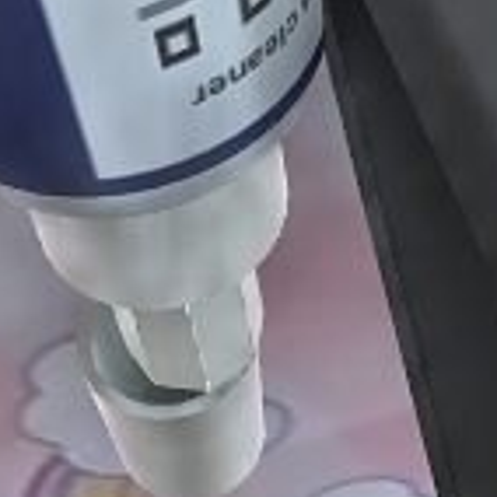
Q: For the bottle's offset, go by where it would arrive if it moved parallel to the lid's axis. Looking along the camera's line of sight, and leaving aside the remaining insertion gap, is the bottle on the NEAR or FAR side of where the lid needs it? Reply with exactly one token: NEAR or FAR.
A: NEAR
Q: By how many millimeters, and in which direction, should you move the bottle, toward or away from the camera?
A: 2 mm away from the camera
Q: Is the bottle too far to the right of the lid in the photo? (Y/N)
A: Y
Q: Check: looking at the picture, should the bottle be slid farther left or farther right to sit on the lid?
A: Farther left
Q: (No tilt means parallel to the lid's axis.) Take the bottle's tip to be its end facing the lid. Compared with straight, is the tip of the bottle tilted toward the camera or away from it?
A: The tip is tilted 2° toward the camera.
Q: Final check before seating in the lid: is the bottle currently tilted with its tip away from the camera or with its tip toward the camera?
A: It is tilted with its tip 2° toward the camera.
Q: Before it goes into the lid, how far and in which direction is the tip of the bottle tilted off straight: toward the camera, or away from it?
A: 2° toward the camera
